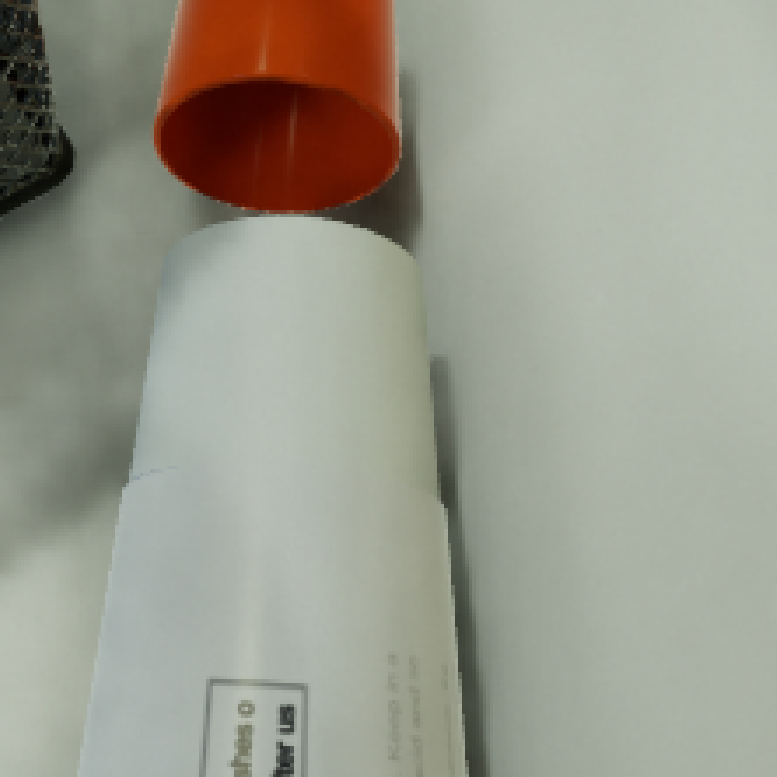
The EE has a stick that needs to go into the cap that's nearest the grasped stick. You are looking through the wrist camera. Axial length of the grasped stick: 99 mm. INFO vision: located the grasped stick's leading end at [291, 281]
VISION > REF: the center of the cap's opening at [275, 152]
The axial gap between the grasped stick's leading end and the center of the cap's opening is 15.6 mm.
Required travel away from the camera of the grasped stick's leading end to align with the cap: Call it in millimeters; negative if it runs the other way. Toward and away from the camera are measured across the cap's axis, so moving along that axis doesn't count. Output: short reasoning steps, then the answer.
Leading end at [291, 281], cap at [275, 152]
Gap along the axis ≈ 15.6 mm
Pushed straight in, it lands at [299, 145]
Its miss has a component of 8.8 px nearer to the camera
Scale that way ≈ 5.06 px/mm
Offset = 8.8 / 5.06 = 1.7 mm
Answer: 1.7
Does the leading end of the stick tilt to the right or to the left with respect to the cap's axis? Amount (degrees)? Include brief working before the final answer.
Leading end at [291, 281]
30 mm back along its center line: [275, 679]
If it were straight, that would be at [269, 679]
The difference has a component of 6.3 px to the right
At about 14.05 px/mm, that's 6.3 / 14.05 = 0.4 mm
Its tail end leans asin(0.4 / 30) = 1° that way, so its leading end points to the left
Answer: left, 1°
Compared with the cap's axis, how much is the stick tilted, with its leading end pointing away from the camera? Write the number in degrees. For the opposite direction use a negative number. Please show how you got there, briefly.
If it were straight, the stick would be seen about 66° from end-on
It's seen about 64° from end-on
Its tail end leans 66 - 64 = 2° nearer to the camera, so its leading end points further from the camera
Answer: 2
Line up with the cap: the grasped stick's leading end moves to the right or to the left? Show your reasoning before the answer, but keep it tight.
Leading end at [291, 281], cap at [275, 152]
Gap along the axis ≈ 15.6 mm
Pushed straight in, it lands at [299, 145]
Its miss has a component of 23.2 px to the right
Scale that way ≈ 9.15 px/mm
Offset = 23.2 / 9.15 = 2.5 mm
Answer: left
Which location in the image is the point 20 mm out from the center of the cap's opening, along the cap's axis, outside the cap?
[261, 332]
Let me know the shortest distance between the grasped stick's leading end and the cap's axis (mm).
3.1 mm
